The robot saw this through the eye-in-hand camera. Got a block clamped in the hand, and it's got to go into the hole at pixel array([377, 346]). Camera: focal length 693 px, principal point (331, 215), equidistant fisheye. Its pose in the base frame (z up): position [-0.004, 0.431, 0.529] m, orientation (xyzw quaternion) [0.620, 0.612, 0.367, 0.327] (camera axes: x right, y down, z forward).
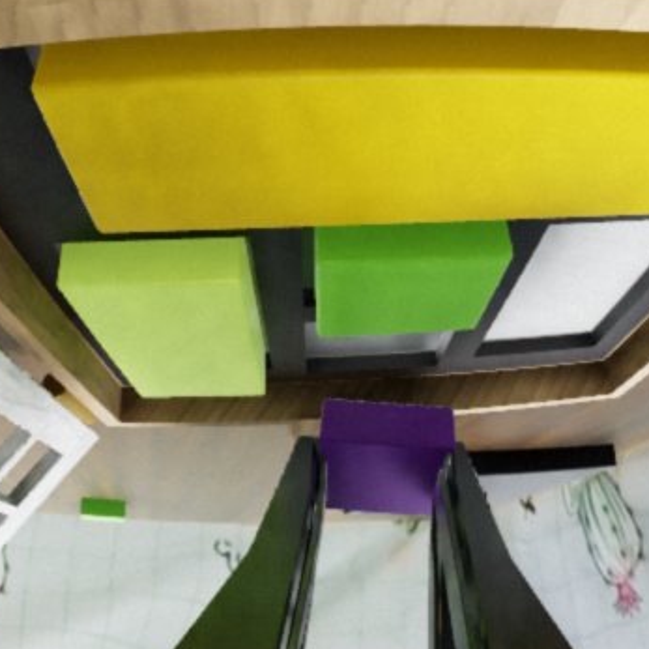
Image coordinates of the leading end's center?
(382, 440)

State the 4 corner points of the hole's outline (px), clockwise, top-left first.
(303, 322), (462, 314), (438, 365), (306, 373)

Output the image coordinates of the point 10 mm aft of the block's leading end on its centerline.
(381, 477)

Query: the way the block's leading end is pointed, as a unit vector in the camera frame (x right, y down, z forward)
[0.08, -0.57, 0.82]

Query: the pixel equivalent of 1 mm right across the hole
4.9

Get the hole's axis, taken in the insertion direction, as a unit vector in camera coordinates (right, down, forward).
[-0.06, -0.85, 0.52]

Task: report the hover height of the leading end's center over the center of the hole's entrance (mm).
15.8

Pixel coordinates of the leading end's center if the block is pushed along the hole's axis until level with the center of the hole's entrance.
(377, 373)

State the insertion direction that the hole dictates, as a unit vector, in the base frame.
[0.00, 0.00, -1.00]

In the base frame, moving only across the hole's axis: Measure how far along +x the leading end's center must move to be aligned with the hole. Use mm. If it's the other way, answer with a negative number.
-17.7

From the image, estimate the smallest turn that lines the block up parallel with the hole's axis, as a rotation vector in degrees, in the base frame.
[-8, 24, 0]

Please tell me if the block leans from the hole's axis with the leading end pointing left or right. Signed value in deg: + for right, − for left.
5

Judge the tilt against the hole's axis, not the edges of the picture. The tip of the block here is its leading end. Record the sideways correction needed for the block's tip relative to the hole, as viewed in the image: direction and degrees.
Left, 5°

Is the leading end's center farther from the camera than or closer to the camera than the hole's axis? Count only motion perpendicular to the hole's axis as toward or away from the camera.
farther

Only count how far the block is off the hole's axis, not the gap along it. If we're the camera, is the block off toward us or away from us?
away from us

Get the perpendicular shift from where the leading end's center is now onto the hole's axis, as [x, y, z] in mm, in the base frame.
[-17.7, -1.3, 0.0]

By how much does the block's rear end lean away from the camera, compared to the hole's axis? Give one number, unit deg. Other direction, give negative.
-25

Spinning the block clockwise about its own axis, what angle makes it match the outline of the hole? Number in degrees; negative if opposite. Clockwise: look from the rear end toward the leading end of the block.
-1
